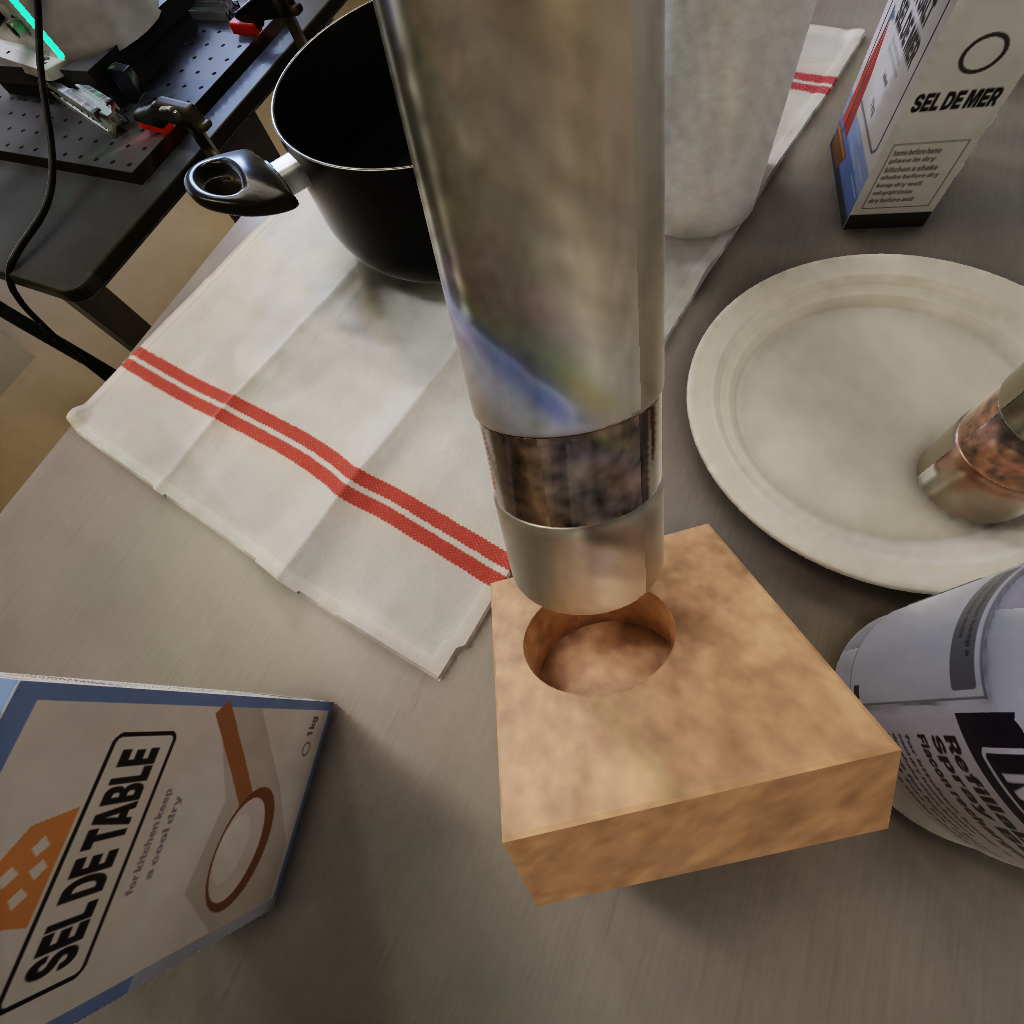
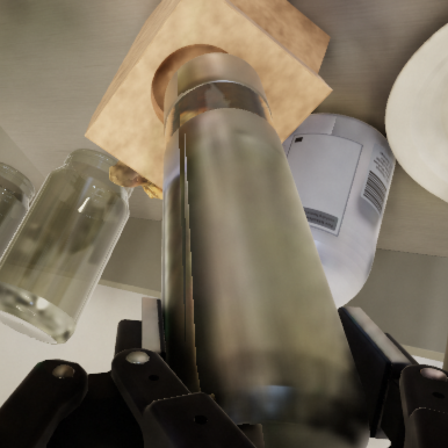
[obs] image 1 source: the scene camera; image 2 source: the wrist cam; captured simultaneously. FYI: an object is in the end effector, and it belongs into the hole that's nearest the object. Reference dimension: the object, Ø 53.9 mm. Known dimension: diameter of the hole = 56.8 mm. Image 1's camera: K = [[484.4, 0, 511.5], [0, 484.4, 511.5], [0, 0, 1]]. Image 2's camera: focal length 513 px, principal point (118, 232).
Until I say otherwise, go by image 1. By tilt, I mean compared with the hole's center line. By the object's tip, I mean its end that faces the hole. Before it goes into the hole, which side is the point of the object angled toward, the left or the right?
It's angled toward the left.
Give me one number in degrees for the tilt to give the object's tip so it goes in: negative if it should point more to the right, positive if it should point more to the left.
-6°
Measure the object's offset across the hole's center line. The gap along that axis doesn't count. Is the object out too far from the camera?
Yes
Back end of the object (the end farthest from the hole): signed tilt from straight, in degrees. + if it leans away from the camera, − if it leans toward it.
-6°
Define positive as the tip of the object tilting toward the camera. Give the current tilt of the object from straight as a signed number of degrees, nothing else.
-6
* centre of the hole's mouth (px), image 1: (596, 631)
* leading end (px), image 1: (585, 560)
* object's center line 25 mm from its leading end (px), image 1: (578, 504)
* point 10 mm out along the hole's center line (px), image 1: (591, 611)
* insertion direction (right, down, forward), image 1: [0.28, 0.84, 0.47]
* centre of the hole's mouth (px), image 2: (197, 92)
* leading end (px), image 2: (212, 99)
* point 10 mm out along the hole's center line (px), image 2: (198, 97)
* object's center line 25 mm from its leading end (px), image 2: (216, 120)
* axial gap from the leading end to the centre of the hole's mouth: 27.3 mm
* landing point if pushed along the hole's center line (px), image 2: (209, 85)
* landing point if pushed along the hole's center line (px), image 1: (600, 616)
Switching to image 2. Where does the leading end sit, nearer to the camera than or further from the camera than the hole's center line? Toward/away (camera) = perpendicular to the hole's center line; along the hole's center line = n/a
nearer
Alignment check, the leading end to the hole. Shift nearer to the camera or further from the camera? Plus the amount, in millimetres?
2.4 mm further
